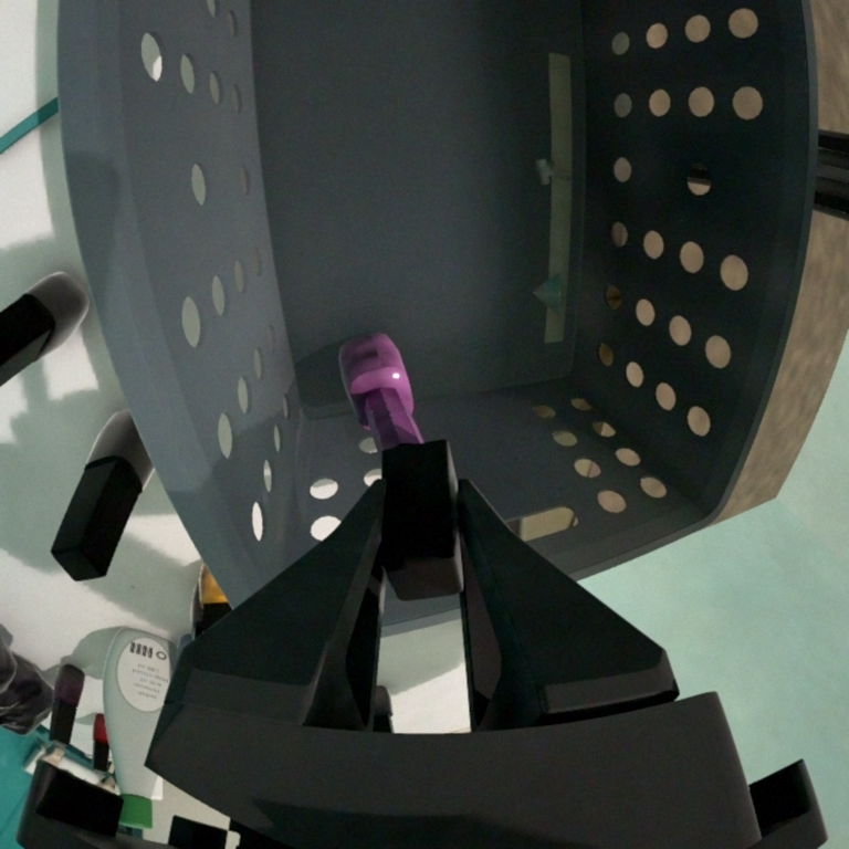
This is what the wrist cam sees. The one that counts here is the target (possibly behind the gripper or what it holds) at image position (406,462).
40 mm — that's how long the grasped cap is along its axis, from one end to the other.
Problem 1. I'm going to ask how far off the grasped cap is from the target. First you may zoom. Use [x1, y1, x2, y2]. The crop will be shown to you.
[330, 420, 560, 650]
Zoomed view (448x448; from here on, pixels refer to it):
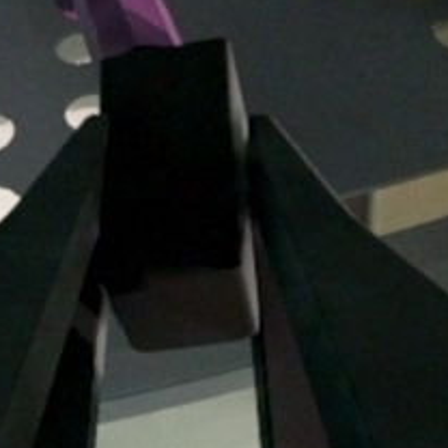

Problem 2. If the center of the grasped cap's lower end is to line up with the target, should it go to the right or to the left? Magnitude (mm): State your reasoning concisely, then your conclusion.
Leading end at x=175, y=97, target at x=148, y=82
Gap along the axis ≈ 5.1 mm
Pushed straight on, it lands at x=167, y=78
Its miss has a component of 19.5 px to the right
Scale that way ≈ 6.39 px/mm
Offset = 19.5 / 6.39 = 3.1 mm
=> 3.1 mm left

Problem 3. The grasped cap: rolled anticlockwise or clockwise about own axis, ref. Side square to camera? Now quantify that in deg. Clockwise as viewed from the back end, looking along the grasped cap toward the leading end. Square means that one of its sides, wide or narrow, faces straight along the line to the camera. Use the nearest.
11° anticlockwise

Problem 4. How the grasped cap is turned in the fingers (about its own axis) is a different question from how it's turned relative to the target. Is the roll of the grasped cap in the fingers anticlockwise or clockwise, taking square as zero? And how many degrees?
12° anticlockwise

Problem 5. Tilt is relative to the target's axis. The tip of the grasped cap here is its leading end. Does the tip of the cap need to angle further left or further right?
Further left

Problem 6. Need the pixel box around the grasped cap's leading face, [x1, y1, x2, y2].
[96, 35, 248, 153]

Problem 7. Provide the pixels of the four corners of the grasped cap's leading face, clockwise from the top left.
x=96, y=58, x=228, y=35, x=248, y=133, x=128, y=153

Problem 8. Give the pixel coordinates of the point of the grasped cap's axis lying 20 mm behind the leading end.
x=178, y=193

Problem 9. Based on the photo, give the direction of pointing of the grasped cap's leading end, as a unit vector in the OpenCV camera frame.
[-0.02, -0.56, 0.83]

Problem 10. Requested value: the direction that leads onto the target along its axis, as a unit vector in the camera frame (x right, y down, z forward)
[-0.26, -0.51, 0.82]

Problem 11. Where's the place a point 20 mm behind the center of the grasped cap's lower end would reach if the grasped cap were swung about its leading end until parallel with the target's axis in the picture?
x=212, y=186
